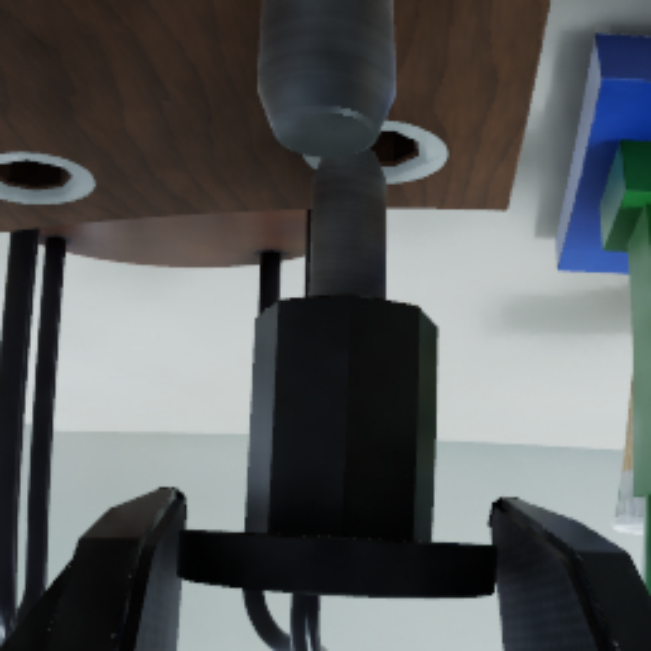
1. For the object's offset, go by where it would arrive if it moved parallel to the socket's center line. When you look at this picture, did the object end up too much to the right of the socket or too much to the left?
left
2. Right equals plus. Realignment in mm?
3 mm
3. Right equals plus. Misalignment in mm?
-3 mm
